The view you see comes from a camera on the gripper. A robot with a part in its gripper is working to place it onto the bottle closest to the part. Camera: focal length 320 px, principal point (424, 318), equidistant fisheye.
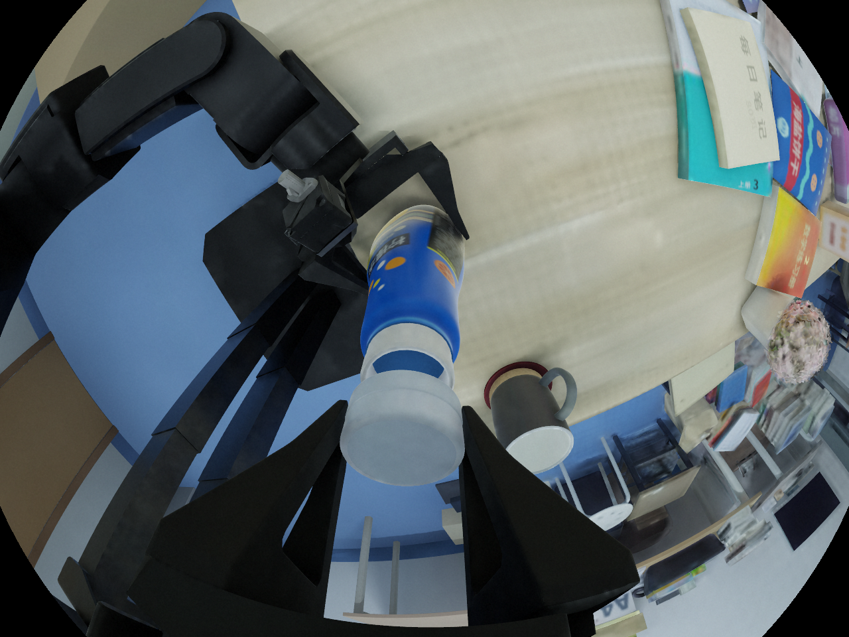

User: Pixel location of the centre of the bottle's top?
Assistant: (407, 384)
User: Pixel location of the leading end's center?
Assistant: (404, 412)
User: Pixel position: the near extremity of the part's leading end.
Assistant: (407, 368)
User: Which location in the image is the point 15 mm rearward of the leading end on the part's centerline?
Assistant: (402, 444)
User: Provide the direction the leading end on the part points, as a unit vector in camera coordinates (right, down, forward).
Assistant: [0.01, -0.48, 0.88]
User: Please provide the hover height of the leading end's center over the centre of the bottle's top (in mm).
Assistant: 7.1
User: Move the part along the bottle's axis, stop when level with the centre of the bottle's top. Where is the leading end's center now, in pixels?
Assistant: (405, 399)
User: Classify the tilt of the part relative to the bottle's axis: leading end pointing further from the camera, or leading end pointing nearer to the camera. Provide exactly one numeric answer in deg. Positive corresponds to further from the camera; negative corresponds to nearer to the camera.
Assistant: -1
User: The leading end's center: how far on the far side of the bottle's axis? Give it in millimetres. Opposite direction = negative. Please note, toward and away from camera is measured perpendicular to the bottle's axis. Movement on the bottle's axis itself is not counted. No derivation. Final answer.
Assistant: +7.8
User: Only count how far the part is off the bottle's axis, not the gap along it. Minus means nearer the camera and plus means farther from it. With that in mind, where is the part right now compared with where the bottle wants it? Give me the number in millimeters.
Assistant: +7.8 mm
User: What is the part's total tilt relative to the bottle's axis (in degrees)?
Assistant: 1
